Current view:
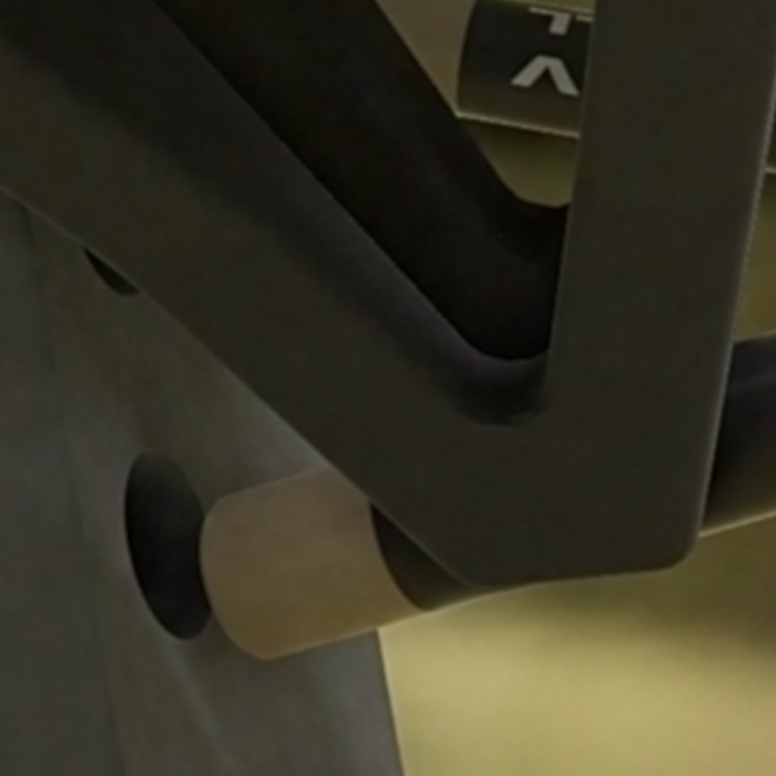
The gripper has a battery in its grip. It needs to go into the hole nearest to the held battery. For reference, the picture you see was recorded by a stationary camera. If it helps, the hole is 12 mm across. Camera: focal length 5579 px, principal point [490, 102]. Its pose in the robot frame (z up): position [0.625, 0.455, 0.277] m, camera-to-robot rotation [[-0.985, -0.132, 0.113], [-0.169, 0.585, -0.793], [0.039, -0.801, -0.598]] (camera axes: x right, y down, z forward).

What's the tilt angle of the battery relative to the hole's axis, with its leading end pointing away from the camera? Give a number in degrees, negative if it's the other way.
2
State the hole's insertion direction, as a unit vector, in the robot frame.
[0.90, 0.00, -0.43]
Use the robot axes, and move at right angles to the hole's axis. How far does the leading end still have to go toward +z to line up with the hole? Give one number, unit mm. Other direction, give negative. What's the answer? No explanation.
3
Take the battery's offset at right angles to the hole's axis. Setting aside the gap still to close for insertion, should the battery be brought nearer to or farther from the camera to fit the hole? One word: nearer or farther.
nearer
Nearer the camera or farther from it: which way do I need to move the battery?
Nearer the camera.
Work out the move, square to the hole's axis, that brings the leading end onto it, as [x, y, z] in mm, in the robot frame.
[1.5, -0.2, 3.2]
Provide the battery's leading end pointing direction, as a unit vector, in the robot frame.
[0.87, 0.00, -0.50]
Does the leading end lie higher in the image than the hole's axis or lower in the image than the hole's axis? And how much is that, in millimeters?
3 mm lower
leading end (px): [239, 579]
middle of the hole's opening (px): [169, 544]
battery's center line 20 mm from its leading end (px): [524, 496]
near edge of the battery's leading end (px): [201, 588]
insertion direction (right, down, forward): [-0.91, 0.23, 0.36]
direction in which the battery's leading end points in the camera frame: [-0.87, 0.28, 0.39]
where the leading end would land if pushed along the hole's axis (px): [193, 590]
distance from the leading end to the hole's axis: 4 mm
